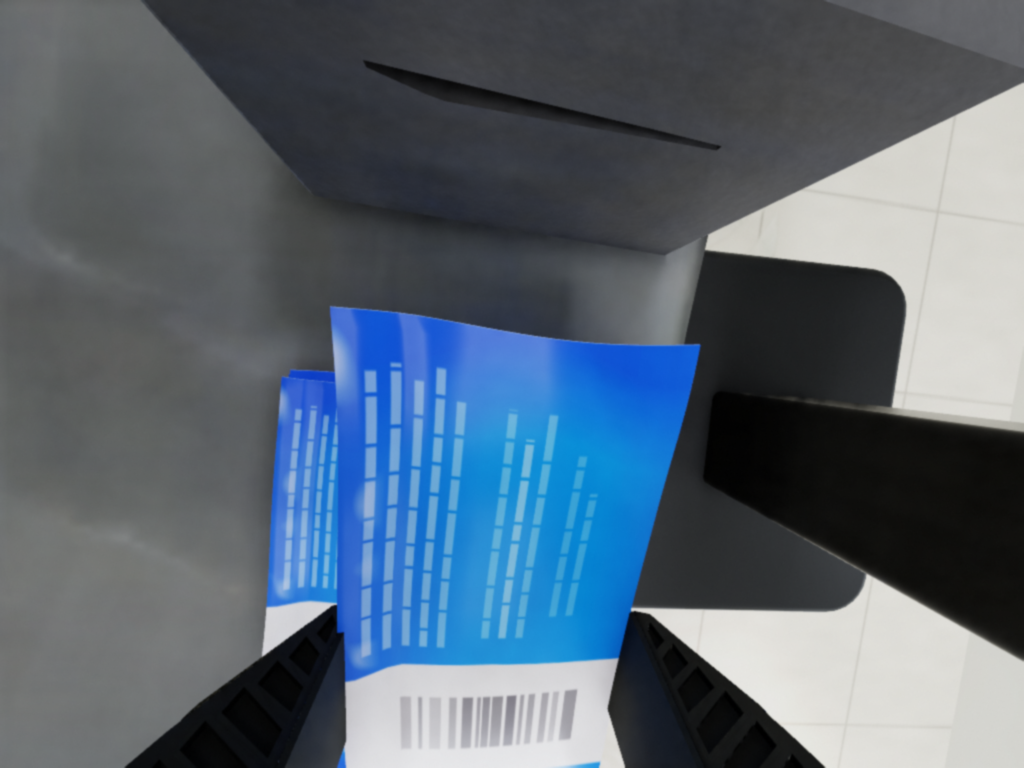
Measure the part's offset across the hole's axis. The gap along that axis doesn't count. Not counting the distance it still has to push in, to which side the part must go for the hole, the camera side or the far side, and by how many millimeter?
To the far side, 4.9 mm.
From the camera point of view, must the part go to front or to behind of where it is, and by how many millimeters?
To behind, 4.9 mm
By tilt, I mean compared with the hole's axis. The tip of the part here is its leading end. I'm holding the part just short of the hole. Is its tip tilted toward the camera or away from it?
Toward the camera.
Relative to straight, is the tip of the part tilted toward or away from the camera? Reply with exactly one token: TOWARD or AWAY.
TOWARD
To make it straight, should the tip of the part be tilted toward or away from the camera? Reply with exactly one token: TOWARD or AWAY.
AWAY
